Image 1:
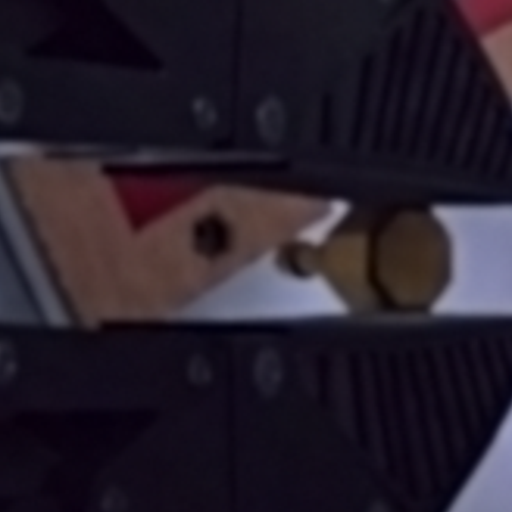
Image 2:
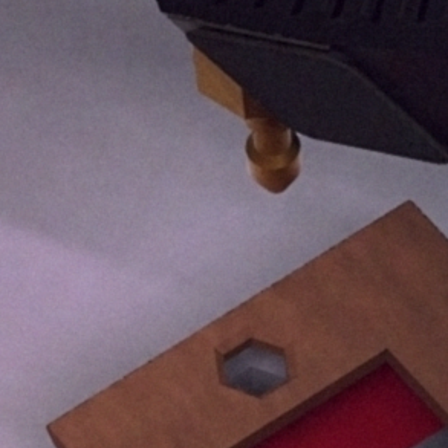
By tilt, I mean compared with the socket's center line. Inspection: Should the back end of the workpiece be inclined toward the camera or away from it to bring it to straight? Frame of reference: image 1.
The back end should be inclined 3° toward the camera.

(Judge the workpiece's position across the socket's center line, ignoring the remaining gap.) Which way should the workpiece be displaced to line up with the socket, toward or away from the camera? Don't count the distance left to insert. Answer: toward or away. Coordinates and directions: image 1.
away

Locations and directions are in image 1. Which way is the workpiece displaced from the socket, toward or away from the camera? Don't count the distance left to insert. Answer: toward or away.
toward

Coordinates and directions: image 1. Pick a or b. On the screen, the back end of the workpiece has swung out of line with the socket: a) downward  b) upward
b

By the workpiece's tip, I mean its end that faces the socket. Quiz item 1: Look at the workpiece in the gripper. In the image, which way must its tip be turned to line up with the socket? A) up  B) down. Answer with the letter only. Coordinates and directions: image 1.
A

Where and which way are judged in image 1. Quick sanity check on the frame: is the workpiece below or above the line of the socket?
Below

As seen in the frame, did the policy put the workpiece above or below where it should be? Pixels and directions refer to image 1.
Below
